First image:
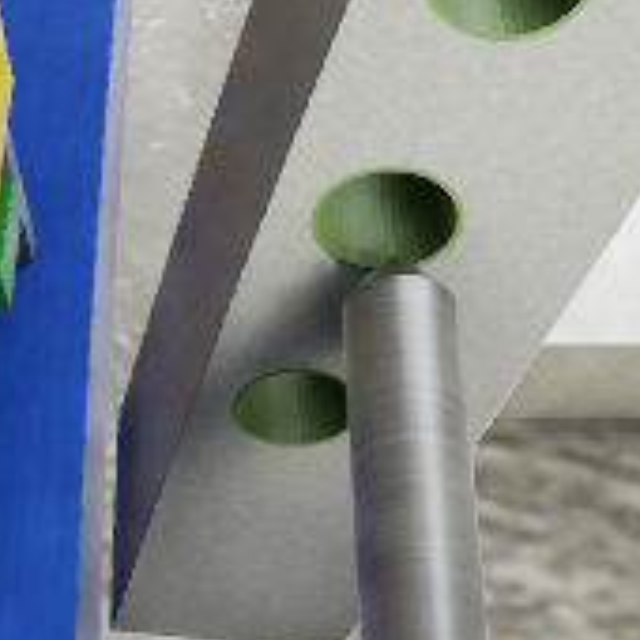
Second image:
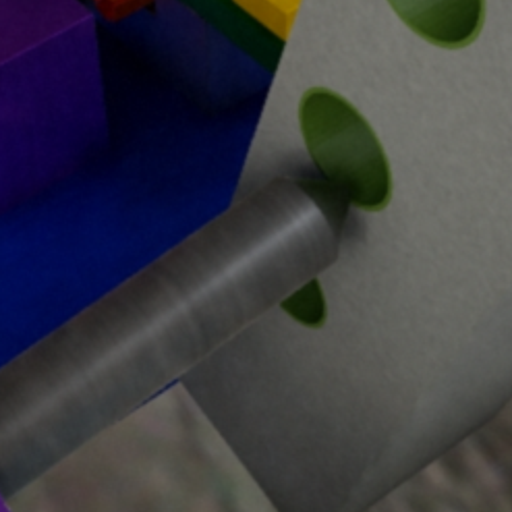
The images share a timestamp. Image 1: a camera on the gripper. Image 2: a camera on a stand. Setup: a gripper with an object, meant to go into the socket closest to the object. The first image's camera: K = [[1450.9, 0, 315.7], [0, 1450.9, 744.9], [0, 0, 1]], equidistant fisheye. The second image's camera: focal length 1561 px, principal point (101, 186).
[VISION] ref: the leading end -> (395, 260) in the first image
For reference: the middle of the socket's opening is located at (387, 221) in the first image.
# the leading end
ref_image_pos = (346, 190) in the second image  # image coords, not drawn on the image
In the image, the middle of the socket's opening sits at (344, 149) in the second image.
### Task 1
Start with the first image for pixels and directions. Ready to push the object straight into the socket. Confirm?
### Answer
Not yet. Tilt the object's rear end 6 deg nearer to the camera, pivoting on its leading end. Move the object 0.0057 m nearer to the camera. Then guide it straight in.
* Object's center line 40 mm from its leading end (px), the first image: (421, 602)
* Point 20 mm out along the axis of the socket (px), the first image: (401, 369)
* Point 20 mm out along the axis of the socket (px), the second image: (204, 235)
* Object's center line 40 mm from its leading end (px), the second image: (66, 389)
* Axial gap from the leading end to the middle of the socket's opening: 0.0004 m
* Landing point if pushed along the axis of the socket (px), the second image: (348, 188)
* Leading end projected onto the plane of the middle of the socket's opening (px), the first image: (395, 258)
